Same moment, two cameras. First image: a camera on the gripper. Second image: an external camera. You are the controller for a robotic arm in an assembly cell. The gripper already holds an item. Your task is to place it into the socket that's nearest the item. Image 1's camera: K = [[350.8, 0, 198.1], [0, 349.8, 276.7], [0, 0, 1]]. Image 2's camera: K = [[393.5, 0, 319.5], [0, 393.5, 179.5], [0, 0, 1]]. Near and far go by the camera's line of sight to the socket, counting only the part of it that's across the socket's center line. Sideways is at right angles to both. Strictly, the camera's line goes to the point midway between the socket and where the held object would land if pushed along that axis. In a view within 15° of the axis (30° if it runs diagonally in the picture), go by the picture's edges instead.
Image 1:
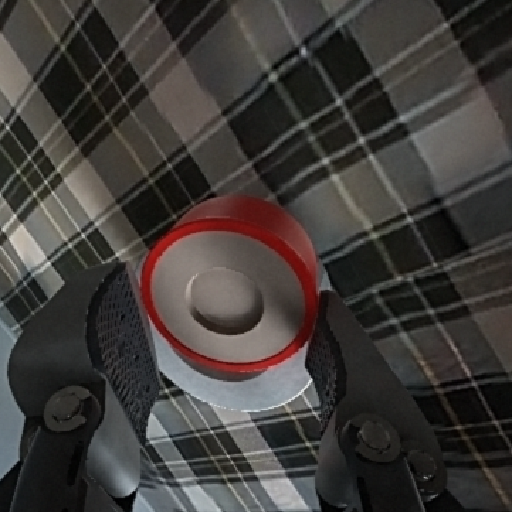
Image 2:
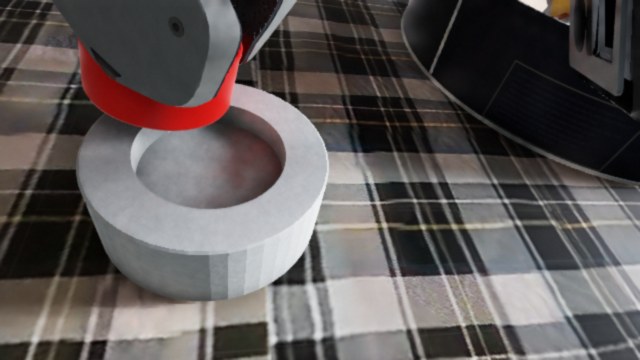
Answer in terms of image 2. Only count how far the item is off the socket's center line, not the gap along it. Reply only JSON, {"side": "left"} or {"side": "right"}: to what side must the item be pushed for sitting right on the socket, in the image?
{"side": "right"}
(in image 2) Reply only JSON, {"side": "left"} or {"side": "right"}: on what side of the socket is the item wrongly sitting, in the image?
{"side": "left"}
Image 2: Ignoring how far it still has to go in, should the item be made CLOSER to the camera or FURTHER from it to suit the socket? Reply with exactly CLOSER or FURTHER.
CLOSER
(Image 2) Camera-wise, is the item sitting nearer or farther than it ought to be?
farther
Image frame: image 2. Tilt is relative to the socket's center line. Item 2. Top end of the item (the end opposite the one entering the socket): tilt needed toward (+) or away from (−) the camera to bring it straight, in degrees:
3°
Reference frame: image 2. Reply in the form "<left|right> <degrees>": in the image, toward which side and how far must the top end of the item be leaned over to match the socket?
left 9
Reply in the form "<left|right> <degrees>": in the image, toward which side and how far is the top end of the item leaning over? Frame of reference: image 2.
right 9
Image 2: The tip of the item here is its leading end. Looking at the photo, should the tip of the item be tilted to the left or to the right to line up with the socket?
To the right.
